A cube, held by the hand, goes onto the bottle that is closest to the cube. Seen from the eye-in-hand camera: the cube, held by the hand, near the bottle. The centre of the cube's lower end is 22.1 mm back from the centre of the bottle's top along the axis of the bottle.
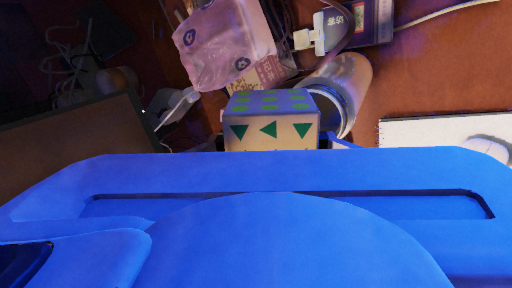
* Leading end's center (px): [270, 123]
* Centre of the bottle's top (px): [311, 121]
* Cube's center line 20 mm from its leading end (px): [270, 133]
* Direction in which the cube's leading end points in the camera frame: [0.05, -0.44, 0.90]
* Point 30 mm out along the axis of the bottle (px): [299, 135]
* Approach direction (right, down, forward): [0.46, -0.43, 0.78]
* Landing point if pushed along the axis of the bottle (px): [280, 114]
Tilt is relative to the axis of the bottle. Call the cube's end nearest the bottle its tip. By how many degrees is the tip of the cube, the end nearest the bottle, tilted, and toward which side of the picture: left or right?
24.8° to the left
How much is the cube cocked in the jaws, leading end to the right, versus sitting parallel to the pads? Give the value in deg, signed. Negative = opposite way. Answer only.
-0.3
